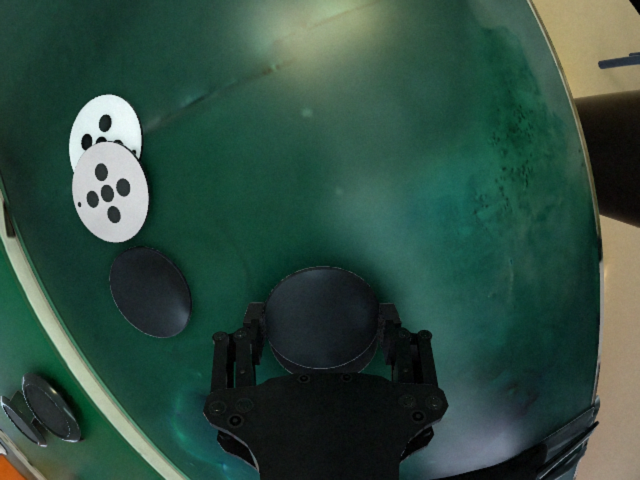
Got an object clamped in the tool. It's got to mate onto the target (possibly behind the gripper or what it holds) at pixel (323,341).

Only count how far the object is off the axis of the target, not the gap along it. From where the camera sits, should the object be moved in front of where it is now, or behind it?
behind

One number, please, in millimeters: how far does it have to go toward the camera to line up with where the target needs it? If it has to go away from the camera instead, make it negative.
-16.9 mm

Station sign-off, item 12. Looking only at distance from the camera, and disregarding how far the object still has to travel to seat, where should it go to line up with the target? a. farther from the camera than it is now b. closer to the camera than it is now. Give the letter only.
a

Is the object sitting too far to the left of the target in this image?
Yes

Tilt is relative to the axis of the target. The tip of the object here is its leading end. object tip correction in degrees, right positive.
5
